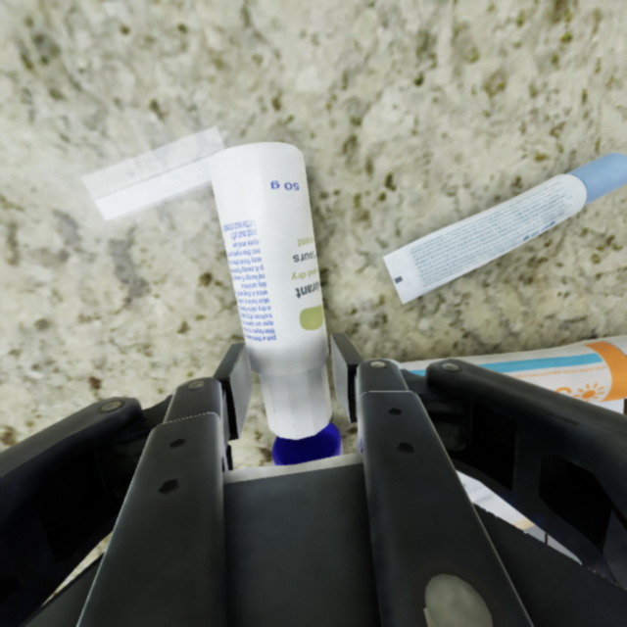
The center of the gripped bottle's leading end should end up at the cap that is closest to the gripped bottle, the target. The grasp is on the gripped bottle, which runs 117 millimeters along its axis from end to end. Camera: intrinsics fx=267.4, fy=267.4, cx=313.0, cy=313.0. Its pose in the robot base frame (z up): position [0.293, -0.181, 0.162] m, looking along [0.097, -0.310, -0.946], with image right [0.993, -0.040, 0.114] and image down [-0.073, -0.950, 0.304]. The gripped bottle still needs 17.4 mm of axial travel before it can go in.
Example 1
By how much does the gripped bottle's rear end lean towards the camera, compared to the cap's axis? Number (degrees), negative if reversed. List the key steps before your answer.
Leading end at (300, 415)
50 mm back along its center line: (284, 323)
If it were straight, that would be at (282, 324)
The difference has a component of 0.8 px farther from the camera
At about 0.72 px/mm, that's 0.8 / 0.72 = 1.1 mm
Its rear end leans asin(1.1 / 50) = 1° that way, so its leading end points closer to the camera
Final answer: -1
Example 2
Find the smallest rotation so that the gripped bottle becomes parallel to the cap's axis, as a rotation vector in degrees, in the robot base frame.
[1, 0, 1]
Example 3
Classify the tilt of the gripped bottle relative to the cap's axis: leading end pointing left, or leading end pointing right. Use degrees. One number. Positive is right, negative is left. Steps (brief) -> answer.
Leading end at (300, 415)
50 mm back along its center line: (284, 323)
If it were straight, that would be at (282, 324)
The difference has a component of 2.2 px right
At about 2.22 px/mm, that's 2.2 / 2.22 = 1.0 mm
Its rear end leans asin(1.0 / 50) = 1° that way, so its leading end points left
Final answer: -1
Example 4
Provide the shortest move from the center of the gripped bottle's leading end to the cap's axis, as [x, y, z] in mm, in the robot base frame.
[0.7, 0.1, -0.5]
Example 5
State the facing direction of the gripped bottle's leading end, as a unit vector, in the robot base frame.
[0.08, -1.00, 0.04]
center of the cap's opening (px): (306, 442)
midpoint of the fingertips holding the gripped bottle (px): (290, 359)
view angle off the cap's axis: 47°
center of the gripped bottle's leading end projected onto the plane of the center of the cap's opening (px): (305, 443)
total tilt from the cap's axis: 2°
